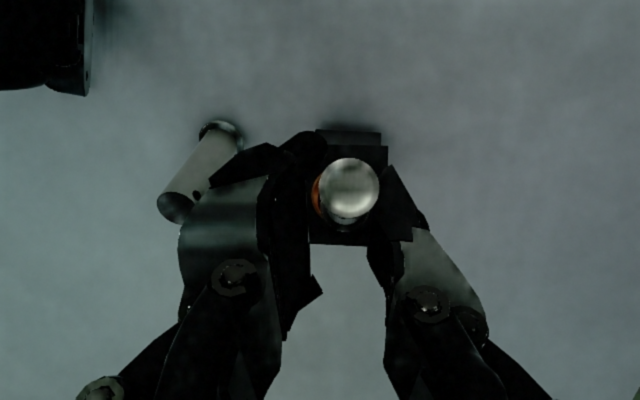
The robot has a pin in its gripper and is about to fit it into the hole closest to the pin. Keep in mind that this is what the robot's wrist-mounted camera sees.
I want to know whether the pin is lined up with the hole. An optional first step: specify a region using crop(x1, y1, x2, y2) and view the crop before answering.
crop(270, 150, 400, 280)
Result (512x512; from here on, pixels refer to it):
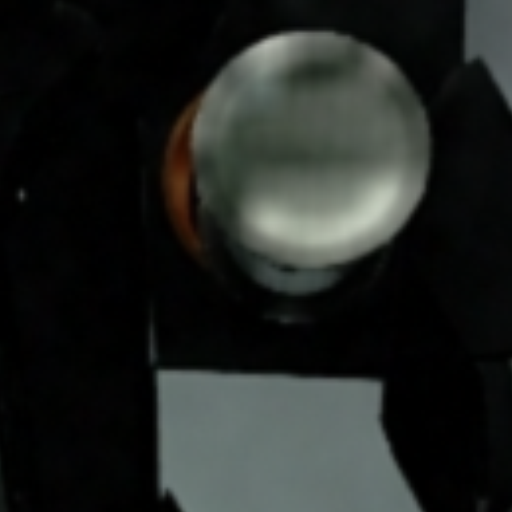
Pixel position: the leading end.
[296, 223]
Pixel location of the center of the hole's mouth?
[279, 177]
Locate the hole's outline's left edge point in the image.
[171, 178]
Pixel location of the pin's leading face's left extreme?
[198, 224]
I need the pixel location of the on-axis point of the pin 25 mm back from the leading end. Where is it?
[300, 202]
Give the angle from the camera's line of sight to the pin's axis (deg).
4
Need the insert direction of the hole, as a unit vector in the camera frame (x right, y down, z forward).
[0.07, 0.09, 0.99]
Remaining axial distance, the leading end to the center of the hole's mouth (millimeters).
Hard to tell from nearly end-on: about 0 to 11 mm. A look from the side would help.
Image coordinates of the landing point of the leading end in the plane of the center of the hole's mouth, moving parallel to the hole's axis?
[296, 226]
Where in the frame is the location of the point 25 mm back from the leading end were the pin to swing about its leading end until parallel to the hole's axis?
[295, 202]
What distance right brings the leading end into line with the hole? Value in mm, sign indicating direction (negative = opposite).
-1.7
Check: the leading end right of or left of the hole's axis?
right
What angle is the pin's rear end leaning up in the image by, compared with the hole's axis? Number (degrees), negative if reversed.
0
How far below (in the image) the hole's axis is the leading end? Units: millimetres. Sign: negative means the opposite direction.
4.8
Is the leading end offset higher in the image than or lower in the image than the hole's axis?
lower
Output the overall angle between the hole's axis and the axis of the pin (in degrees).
1
